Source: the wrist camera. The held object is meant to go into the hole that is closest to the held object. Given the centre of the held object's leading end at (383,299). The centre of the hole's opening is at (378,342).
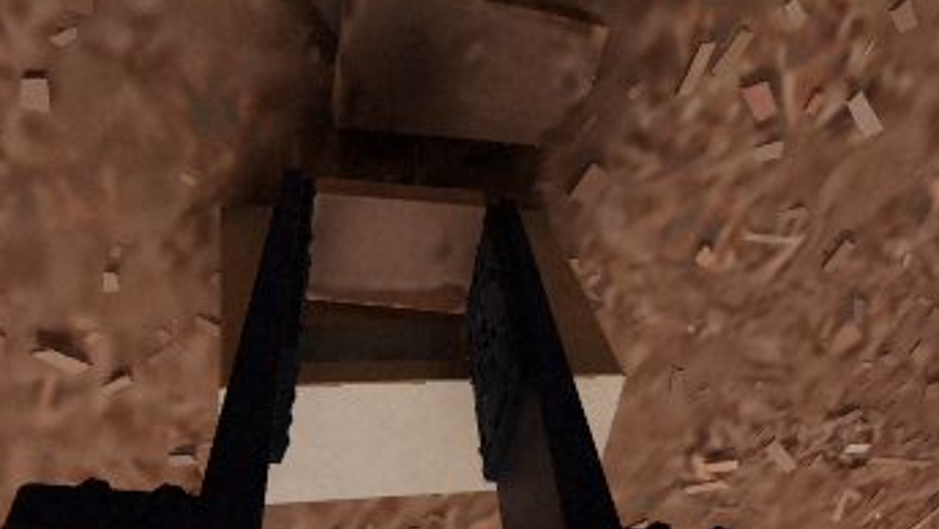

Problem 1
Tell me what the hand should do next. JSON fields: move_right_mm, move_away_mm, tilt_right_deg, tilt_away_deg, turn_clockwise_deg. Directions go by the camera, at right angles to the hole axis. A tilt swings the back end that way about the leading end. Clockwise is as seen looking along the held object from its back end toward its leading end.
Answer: {"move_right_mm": -0.2, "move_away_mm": -2.2, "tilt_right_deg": 1, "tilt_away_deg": -9, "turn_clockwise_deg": -8}
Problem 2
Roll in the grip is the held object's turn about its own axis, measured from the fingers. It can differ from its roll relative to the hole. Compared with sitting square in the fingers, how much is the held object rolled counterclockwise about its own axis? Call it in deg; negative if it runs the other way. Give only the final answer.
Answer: -2
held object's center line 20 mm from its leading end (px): (392,208)
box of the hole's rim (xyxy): [283, 322, 472, 363]
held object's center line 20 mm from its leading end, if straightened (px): (392,215)
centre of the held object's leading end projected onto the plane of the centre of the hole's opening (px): (380,335)
